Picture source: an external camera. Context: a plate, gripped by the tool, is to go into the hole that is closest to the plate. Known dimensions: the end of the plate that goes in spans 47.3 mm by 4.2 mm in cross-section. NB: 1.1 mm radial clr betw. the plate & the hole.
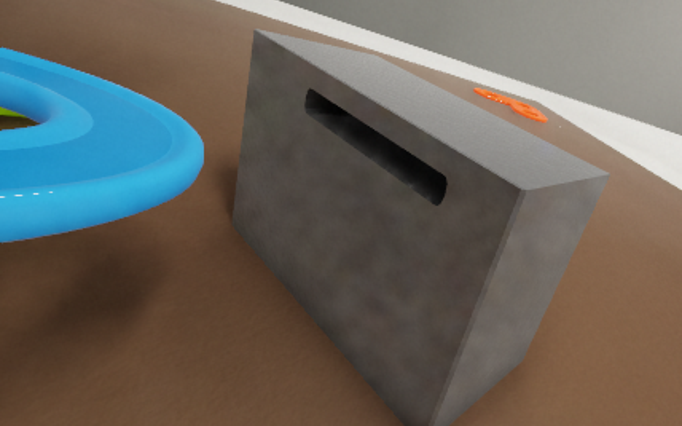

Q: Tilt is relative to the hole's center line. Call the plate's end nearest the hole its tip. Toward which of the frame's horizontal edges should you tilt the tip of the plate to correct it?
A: Toward the top edge
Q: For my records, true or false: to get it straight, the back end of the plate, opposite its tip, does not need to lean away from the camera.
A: False
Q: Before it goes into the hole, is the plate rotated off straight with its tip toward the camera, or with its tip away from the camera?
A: It's rotated with its tip away from the camera.
